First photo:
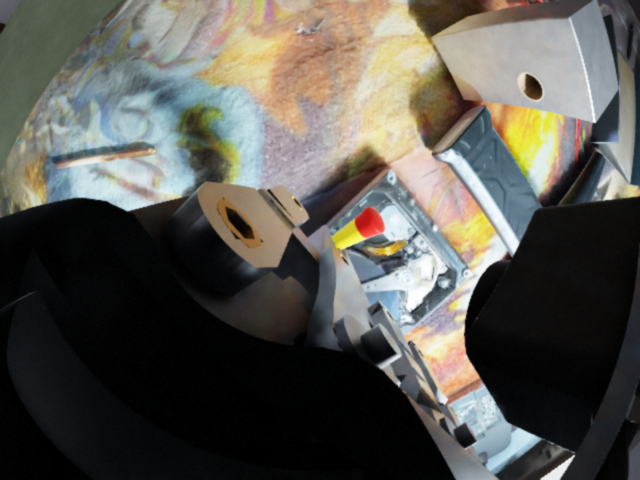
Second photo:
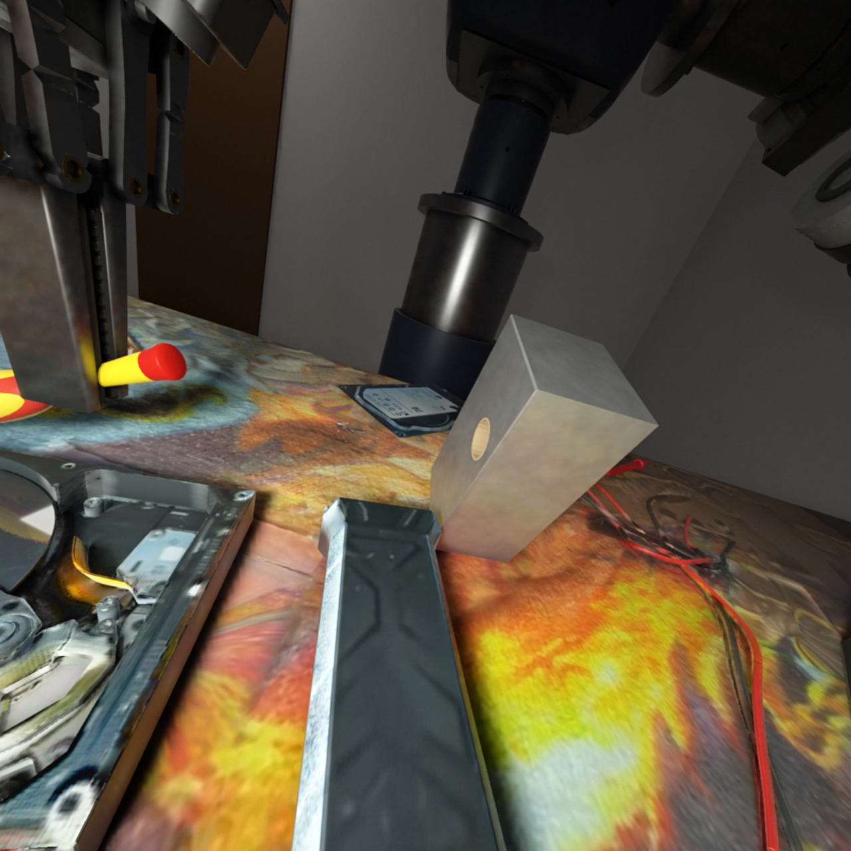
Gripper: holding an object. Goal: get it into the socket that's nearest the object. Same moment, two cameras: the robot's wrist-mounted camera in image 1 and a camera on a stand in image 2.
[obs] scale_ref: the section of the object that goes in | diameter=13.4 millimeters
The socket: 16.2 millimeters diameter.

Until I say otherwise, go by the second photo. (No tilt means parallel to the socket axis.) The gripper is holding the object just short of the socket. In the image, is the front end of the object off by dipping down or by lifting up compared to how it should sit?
up
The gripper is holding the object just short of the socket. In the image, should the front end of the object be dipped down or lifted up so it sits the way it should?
down
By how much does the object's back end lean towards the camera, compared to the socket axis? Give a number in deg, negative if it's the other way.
-13
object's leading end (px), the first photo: [378, 218]
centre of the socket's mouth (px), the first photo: [530, 87]
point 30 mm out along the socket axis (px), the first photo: [502, 111]
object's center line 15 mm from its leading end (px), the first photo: [352, 233]
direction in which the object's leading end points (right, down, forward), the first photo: [0.69, -0.44, -0.57]
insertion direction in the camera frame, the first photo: [0.77, -0.63, -0.13]
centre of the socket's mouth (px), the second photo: [480, 438]
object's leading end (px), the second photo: [175, 360]
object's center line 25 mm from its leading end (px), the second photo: [108, 374]
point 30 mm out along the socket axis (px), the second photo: [411, 421]
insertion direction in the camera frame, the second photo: [0.95, 0.25, 0.18]
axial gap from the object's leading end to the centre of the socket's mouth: 116.3 mm
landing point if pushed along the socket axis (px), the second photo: [480, 439]
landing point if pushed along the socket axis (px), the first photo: [530, 87]
